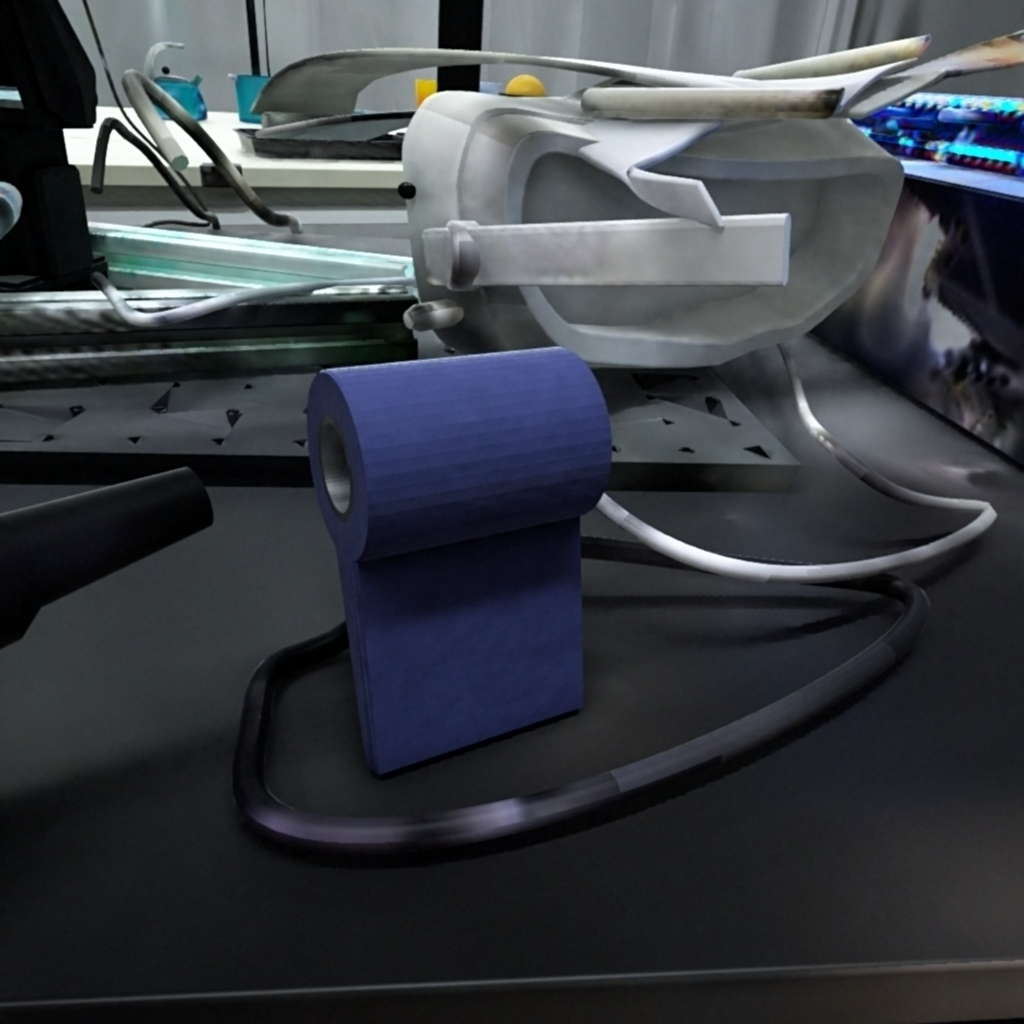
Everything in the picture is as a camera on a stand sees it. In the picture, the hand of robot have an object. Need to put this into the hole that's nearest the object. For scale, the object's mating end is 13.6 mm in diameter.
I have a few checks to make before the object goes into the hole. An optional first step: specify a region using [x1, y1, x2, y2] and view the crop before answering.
[0, 230, 500, 730]
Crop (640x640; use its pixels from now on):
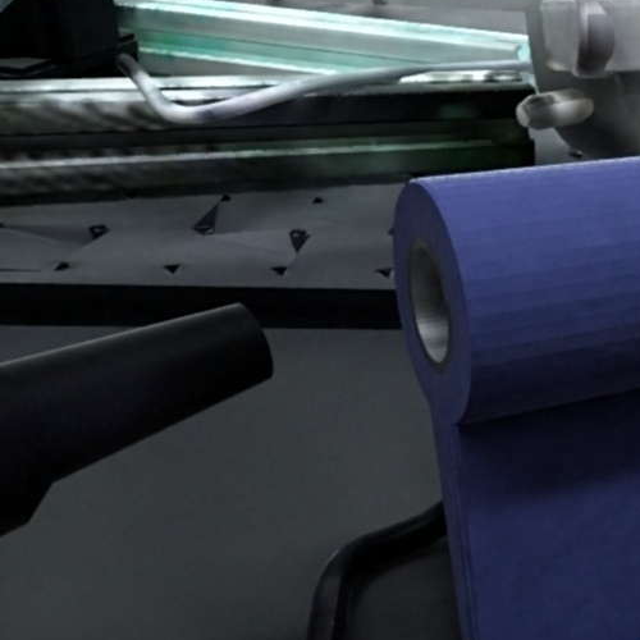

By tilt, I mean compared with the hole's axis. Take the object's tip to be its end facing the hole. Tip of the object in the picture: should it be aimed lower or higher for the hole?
lower

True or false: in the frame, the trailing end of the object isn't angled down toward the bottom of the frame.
False

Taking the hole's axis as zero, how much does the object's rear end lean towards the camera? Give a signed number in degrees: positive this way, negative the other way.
+11

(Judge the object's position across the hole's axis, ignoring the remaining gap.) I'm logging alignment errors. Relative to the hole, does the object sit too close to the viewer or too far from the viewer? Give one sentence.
It sits too close to the viewer.

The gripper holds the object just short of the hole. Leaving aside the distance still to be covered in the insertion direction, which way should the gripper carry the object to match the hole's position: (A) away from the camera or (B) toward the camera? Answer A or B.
A

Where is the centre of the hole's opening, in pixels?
[428, 304]

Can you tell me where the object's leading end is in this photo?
[253, 341]

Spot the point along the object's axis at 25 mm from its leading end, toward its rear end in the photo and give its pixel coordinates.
[37, 423]

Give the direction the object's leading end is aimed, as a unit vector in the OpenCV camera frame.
[0.72, -0.37, 0.59]

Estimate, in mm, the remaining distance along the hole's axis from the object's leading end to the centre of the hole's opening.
23.2 mm

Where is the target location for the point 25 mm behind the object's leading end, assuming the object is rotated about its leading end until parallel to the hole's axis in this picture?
[20, 378]

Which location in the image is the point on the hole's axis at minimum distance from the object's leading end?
[248, 332]

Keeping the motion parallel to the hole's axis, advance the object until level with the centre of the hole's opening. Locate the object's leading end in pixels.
[436, 312]
